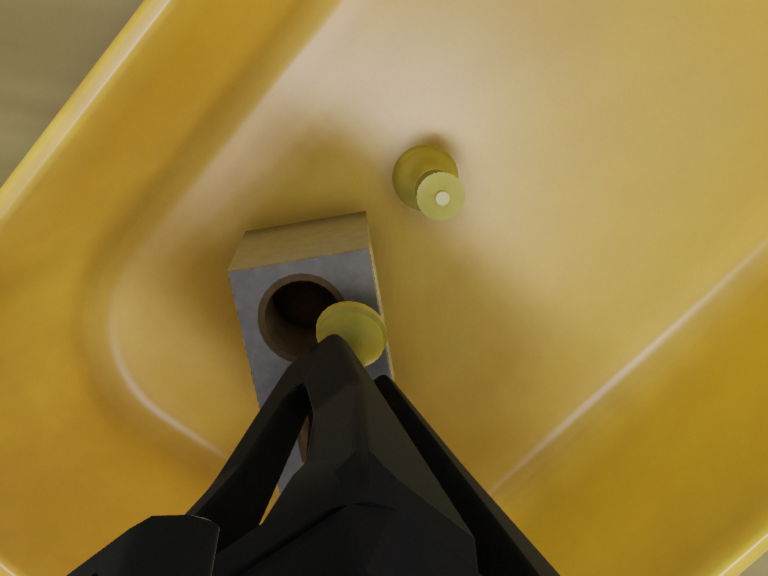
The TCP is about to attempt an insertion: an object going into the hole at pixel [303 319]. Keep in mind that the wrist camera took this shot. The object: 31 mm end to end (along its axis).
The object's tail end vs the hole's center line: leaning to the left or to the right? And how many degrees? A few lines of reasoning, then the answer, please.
Leading end at (351, 330)
10 mm back along its center line: (347, 360)
If it were straight, that would be at (352, 347)
The difference has a component of 3.5 px to the left
At about 4.72 px/mm, that's 3.5 / 4.72 = 0.7 mm
Its tail end leans asin(0.7 / 10) = 4° that way, so its leading end points to the right
Answer: Left, 4°
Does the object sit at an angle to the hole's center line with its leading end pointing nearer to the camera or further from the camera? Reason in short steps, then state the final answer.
If it were straight, the object would be seen about 21° from end-on
It's seen about 41° from end-on
Its tail end leans 41 - 21 = 20° further from the camera, so its leading end points nearer to the camera
Answer: Nearer
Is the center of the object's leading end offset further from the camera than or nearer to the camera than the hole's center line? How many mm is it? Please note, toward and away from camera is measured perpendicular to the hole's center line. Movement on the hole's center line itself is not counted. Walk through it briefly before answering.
Leading end at (351, 330), hole at (303, 319)
Gap along the axis ≈ 7.6 mm
Pushed straight in, it lands at (351, 318)
Its miss has a component of 4.3 px nearer to the camera
Scale that way ≈ 4.06 px/mm
Offset = 4.3 / 4.06 = 1.1 mm
Answer: Nearer, 1.1 mm
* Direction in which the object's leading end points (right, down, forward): [0.06, -0.61, 0.79]
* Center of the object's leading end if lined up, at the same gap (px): (301, 331)
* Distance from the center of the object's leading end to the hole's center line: 11.1 mm
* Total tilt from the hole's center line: 20°
